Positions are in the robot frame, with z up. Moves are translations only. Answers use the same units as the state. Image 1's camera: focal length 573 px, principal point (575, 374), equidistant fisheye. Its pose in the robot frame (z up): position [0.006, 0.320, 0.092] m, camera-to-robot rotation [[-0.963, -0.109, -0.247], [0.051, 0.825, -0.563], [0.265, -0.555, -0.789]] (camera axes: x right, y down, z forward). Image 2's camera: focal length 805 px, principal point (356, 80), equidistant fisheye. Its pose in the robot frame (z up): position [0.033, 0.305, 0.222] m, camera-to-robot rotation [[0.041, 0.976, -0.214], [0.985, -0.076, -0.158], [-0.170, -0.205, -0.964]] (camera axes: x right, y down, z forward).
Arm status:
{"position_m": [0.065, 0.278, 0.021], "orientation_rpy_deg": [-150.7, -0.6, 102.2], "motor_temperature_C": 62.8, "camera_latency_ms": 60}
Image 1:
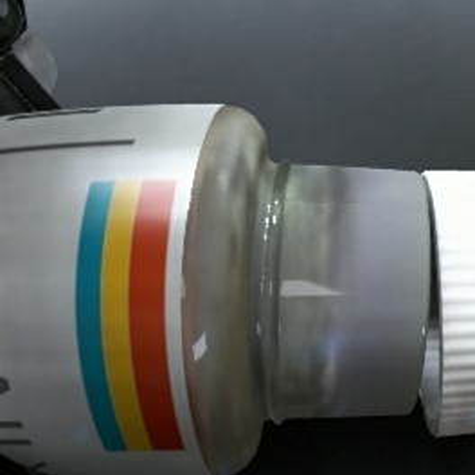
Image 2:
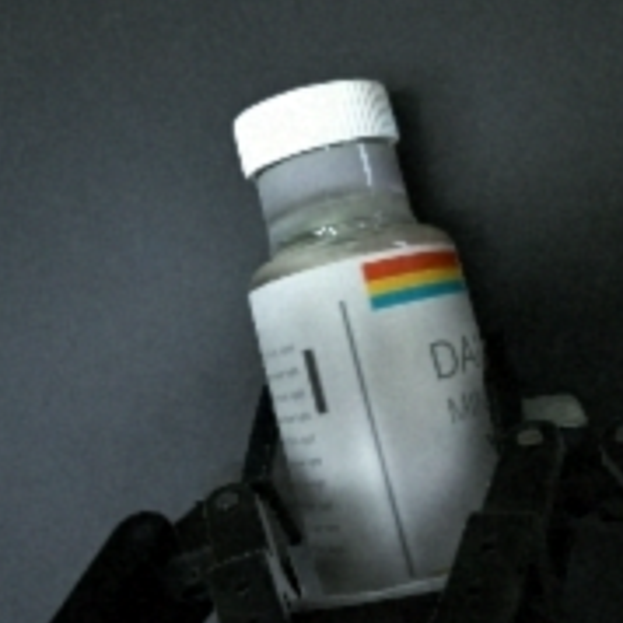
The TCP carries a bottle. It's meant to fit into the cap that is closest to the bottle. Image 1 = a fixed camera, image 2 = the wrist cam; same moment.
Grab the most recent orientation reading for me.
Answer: [-150.7, -0.6, 102.2]
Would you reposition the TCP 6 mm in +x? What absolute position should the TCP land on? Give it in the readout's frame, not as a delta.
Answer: [0.071, 0.278, 0.021]
